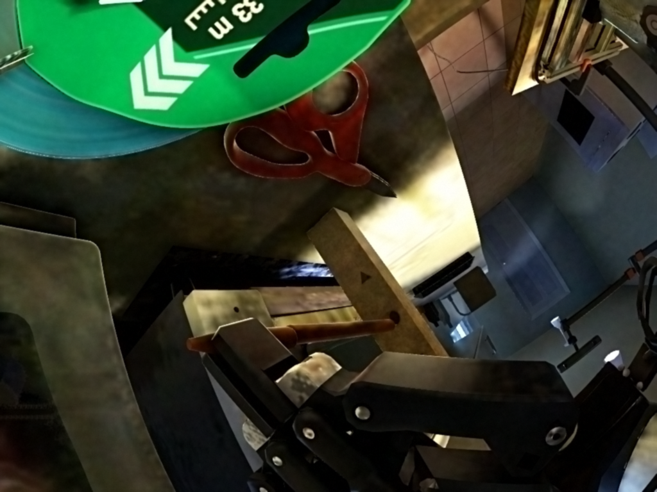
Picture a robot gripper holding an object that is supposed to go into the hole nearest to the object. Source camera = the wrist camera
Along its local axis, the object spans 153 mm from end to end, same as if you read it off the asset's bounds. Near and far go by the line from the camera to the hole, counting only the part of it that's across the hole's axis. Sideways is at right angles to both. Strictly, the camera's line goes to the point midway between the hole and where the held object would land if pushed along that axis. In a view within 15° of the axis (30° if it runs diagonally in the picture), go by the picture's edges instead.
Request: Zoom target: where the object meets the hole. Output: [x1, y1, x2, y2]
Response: [350, 280, 450, 380]
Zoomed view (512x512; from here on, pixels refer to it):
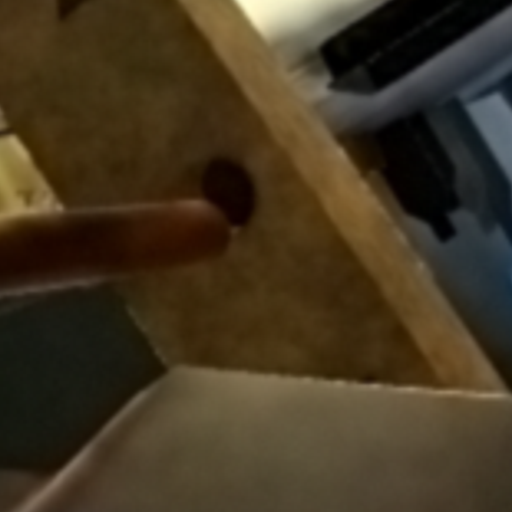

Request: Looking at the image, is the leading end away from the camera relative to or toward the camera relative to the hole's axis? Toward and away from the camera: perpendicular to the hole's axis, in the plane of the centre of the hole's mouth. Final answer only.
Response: toward

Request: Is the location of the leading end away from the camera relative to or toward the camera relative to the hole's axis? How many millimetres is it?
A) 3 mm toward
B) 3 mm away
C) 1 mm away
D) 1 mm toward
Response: D

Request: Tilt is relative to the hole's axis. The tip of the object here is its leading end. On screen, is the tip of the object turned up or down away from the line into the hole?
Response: down

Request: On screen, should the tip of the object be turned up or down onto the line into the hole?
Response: up

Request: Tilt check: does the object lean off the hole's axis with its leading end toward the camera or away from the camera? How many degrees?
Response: toward, 3.8 degrees

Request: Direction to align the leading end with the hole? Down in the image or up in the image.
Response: up
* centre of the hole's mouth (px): (216, 195)
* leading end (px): (206, 232)
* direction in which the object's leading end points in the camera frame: [0.59, 0.17, 0.79]
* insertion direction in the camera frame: [0.51, 0.10, 0.86]
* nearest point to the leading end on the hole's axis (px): (188, 205)
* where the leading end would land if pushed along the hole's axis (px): (233, 221)
